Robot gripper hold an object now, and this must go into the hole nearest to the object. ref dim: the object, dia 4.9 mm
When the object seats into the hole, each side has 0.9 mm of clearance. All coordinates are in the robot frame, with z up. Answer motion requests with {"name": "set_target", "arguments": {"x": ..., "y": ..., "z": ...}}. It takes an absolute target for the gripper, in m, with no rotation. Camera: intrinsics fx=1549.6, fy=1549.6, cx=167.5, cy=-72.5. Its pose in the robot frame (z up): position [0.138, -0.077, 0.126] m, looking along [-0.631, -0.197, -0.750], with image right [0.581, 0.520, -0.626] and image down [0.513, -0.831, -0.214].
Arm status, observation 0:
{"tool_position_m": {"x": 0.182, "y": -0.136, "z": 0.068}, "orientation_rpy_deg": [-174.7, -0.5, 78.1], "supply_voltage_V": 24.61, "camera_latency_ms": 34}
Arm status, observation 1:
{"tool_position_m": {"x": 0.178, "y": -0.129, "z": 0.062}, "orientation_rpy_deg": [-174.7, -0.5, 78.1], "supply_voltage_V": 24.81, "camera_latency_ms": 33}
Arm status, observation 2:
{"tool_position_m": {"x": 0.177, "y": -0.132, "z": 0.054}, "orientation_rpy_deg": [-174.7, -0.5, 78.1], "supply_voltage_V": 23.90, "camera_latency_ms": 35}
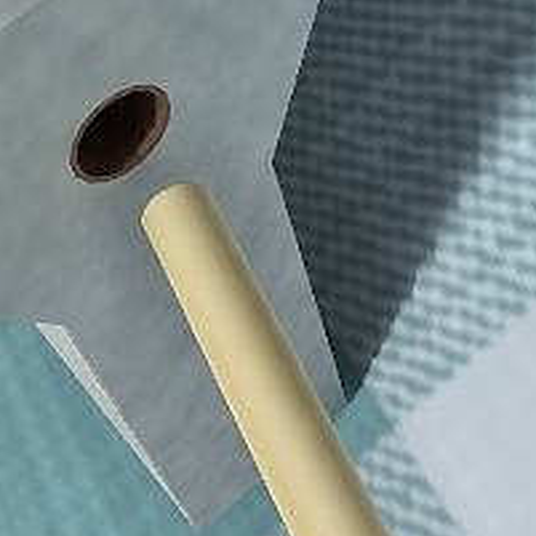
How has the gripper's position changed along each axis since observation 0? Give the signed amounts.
{"x": -0.005, "y": 0.004, "z": -0.014}
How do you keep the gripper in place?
{"name": "set_target", "arguments": {"x": 0.177, "y": -0.132, "z": 0.054}}
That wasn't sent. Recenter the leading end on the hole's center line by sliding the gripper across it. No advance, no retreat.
{"name": "set_target", "arguments": {"x": 0.177, "y": -0.129, "z": 0.059}}
